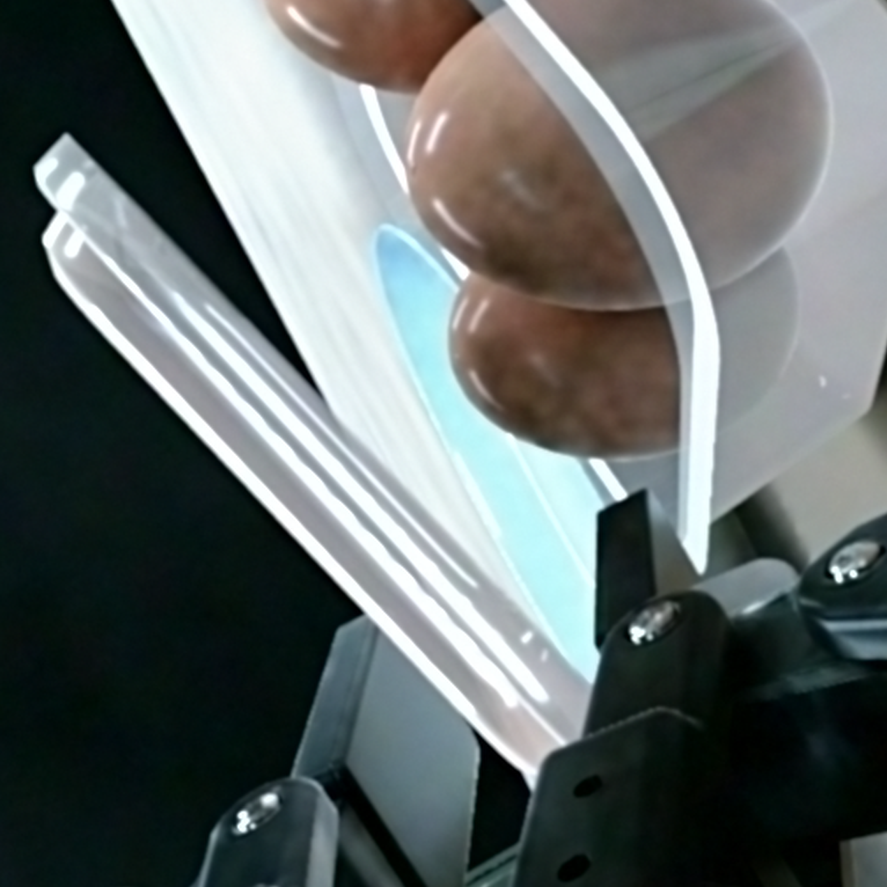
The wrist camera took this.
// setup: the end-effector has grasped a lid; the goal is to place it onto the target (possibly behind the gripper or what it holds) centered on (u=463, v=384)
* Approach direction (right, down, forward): [0.88, -0.47, 0.10]
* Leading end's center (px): (362, 442)
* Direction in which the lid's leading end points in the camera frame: [0.72, -0.69, 0.04]
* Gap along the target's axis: 0.0164 m
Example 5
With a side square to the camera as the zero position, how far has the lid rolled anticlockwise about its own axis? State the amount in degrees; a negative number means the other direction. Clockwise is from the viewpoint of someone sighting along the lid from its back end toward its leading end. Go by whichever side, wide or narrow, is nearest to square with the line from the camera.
-1
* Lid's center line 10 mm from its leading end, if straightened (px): (299, 477)
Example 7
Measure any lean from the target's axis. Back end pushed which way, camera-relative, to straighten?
Toward the camera.
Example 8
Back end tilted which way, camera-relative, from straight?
Away from the camera.
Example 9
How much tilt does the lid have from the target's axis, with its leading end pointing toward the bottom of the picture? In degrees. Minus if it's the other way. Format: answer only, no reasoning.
-15
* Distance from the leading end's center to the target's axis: 0.0003 m
